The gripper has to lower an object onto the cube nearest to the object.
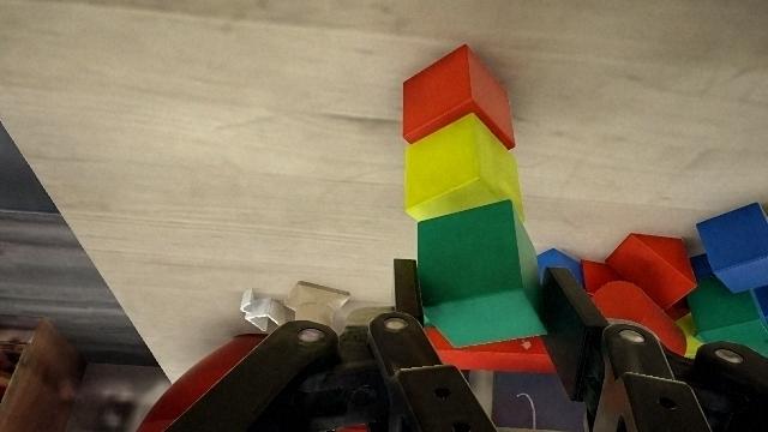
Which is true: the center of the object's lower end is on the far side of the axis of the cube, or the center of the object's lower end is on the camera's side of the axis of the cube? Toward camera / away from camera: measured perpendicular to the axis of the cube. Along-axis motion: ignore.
Camera's side

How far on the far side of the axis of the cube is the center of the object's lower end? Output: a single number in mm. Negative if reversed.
-6

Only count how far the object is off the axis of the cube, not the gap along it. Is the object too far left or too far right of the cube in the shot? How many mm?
Right, 3 mm

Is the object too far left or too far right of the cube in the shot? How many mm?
Right, 3 mm

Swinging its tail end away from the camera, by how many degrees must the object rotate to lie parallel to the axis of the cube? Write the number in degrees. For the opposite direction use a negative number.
0

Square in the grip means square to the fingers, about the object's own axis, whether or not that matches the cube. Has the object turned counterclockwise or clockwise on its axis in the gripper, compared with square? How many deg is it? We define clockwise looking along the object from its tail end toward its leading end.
Counterclockwise, 28°

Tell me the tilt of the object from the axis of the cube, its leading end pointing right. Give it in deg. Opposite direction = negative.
0

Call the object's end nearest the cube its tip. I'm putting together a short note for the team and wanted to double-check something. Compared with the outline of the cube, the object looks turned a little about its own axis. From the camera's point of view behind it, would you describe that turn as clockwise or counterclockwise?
Clockwise

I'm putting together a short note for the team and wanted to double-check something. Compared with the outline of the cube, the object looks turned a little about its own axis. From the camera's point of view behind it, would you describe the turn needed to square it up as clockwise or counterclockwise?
Counterclockwise
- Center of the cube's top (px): (465, 217)
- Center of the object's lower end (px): (477, 235)
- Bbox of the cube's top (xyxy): [403, 178, 526, 250]
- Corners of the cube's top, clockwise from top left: (403, 212), (479, 178), (526, 223), (454, 250)
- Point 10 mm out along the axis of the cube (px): (467, 243)
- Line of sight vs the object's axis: 56°
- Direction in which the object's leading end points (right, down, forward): [0.03, -0.81, 0.59]
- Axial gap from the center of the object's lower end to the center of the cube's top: 11 mm
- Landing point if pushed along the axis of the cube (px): (475, 205)
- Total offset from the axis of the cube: 7 mm
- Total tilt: 1°
